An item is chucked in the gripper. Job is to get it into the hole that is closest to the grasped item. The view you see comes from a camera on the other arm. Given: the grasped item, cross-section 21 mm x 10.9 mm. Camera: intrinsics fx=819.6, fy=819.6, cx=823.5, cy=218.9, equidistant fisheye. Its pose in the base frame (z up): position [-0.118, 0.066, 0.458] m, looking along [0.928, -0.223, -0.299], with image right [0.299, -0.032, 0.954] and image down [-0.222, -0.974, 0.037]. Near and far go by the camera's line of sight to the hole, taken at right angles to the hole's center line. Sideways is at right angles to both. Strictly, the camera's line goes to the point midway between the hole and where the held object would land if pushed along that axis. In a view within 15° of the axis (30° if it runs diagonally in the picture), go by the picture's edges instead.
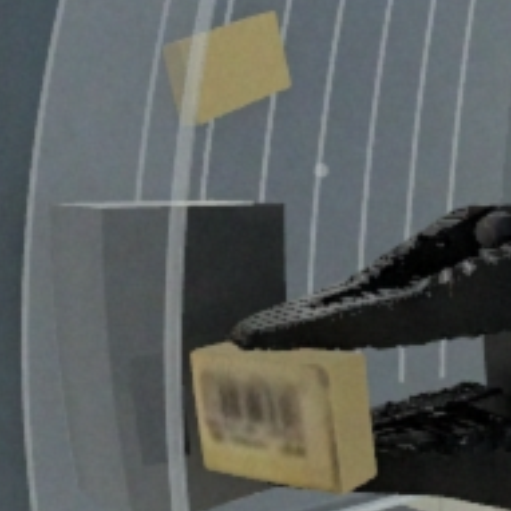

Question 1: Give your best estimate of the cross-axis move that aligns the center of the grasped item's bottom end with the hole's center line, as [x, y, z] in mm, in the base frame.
[2.8, -9.0, 0.0]
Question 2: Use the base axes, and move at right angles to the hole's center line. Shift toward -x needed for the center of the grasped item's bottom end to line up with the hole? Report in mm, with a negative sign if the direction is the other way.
-2.8
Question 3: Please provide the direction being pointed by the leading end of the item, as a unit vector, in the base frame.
[-0.27, 0.02, -0.96]
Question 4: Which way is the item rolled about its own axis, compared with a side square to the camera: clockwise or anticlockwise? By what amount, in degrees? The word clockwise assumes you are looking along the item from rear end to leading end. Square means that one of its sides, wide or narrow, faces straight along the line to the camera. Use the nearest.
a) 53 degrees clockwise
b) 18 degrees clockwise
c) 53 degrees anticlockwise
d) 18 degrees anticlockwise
d
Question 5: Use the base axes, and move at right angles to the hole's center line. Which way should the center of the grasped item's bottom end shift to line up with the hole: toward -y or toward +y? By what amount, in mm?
-y, 9.0 mm
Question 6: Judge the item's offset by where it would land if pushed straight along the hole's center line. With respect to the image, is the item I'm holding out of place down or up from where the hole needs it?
up
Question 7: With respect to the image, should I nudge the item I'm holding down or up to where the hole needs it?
down
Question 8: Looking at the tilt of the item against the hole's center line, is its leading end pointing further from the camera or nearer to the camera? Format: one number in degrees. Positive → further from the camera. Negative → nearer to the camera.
-13
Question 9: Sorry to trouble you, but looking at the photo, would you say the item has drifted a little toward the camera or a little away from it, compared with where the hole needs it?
toward
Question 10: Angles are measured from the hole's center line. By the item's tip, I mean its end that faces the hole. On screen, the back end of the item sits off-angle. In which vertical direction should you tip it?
Down
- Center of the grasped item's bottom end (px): [214, 404]
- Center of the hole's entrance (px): [160, 408]
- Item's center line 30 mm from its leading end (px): [344, 422]
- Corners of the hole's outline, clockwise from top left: [128, 358], [179, 350], [191, 455], [143, 468]
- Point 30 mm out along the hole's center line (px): [229, 440]
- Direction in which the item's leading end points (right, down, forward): [-1.00, 0.00, 0.04]
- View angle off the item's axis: 46 degrees
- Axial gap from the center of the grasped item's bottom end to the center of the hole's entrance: 33.7 mm
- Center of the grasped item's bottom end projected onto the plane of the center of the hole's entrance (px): [138, 372]
